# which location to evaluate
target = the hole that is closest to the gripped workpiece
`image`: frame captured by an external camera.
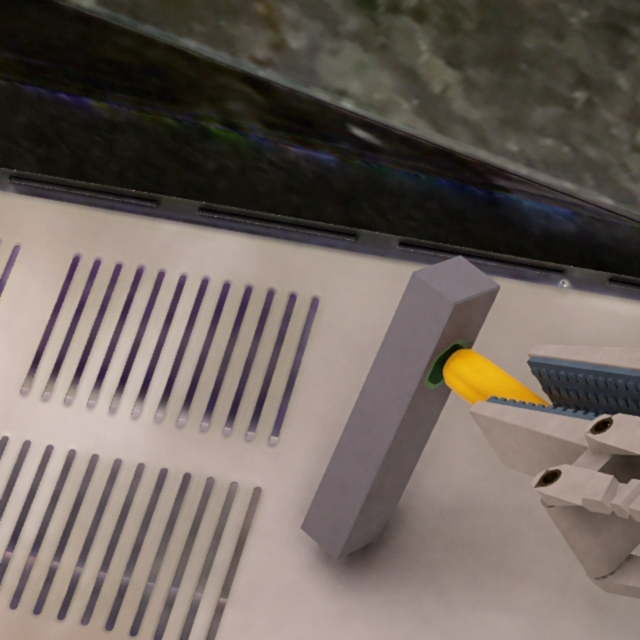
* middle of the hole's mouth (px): (445, 364)
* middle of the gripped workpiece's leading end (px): (452, 362)
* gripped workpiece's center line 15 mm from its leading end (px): (492, 391)
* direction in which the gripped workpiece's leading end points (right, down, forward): [-0.69, -0.53, 0.49]
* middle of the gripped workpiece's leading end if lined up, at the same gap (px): (452, 369)
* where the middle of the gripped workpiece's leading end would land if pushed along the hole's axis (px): (446, 356)
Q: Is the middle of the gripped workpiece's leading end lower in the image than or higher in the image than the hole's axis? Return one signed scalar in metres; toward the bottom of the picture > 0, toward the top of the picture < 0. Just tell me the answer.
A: -0.002
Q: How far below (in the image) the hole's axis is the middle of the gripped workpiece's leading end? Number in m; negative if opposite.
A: -0.002
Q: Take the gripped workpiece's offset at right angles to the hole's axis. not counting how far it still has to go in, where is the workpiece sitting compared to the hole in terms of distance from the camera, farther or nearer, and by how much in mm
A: nearer, 3 mm
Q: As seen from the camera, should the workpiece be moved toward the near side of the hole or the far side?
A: far
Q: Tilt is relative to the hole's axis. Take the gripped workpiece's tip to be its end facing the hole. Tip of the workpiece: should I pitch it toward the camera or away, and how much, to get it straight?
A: Toward, 4°
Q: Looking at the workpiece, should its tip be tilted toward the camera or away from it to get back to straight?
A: toward
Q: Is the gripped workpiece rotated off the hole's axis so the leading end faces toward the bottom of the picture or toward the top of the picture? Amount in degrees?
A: down, 2°
